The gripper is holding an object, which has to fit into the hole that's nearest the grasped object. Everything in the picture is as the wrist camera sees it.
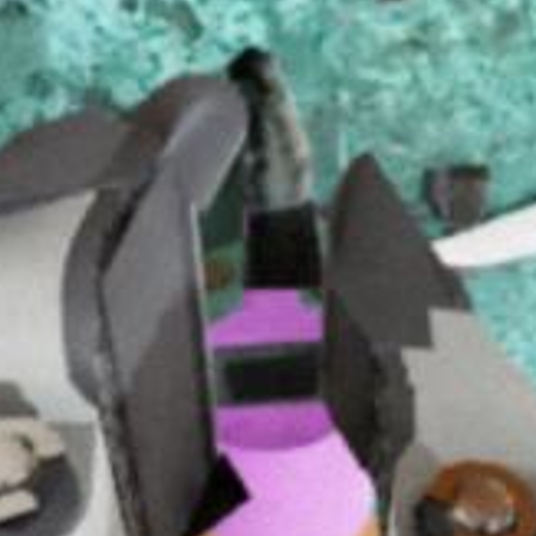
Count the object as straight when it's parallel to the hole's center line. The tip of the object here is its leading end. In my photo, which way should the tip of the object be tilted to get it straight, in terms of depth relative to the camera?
Toward the camera

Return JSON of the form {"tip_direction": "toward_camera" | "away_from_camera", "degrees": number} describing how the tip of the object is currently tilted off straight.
{"tip_direction": "away_from_camera", "degrees": 12}

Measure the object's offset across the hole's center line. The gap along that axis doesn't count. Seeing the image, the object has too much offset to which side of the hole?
The right

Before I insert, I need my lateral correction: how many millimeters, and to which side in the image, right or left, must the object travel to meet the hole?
2.6 mm, left

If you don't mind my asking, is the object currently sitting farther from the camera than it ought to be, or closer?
closer
